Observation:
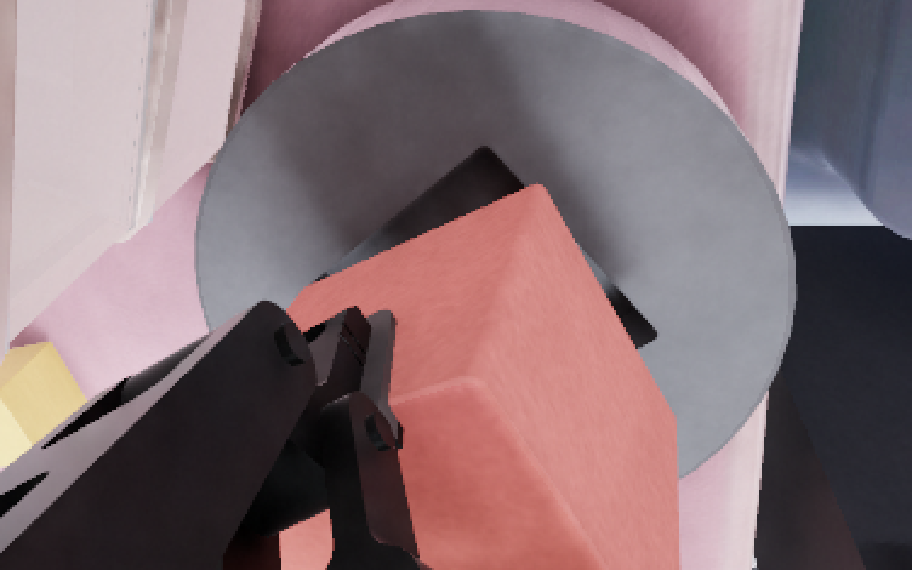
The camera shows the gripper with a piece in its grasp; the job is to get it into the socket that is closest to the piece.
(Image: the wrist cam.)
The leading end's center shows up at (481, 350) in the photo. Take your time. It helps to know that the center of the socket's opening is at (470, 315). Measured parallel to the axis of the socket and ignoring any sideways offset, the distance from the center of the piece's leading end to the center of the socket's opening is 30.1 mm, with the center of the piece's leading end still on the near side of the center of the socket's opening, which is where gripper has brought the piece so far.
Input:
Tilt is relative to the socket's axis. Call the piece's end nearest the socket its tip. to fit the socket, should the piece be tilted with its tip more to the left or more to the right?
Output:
left

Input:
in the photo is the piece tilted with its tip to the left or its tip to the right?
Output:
right

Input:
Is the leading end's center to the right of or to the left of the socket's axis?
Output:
Right

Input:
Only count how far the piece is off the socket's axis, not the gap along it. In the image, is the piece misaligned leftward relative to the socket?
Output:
No

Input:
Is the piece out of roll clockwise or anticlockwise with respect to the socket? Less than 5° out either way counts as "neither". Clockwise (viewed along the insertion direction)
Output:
Clockwise

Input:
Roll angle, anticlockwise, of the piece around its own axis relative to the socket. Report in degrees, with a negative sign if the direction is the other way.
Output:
-11

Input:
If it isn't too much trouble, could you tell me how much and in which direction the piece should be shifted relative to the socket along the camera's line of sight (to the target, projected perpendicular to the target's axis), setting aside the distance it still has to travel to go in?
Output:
9.9 mm away from the camera
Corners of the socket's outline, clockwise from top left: (295, 295), (485, 141), (661, 336), (459, 451)
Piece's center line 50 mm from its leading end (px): (429, 500)
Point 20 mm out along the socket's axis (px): (463, 355)
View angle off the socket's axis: 33°
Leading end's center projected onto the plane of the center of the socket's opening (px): (490, 289)
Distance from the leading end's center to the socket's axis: 10.8 mm
